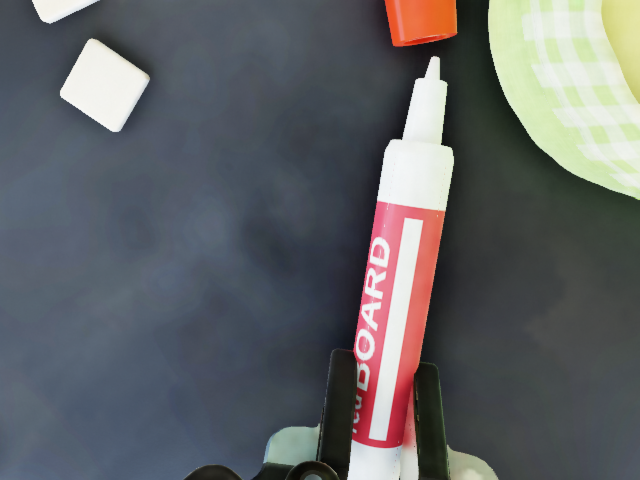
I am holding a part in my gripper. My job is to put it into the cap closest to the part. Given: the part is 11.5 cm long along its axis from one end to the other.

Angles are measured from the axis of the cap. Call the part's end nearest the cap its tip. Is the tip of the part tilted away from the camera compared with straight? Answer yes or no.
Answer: yes

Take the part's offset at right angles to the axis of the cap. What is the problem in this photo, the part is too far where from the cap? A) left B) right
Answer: B

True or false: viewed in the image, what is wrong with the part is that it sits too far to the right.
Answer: True

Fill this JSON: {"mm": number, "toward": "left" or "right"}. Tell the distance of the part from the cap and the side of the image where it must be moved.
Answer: {"mm": 2.2, "toward": "left"}

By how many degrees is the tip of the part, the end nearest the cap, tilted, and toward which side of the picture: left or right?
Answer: 16° to the right
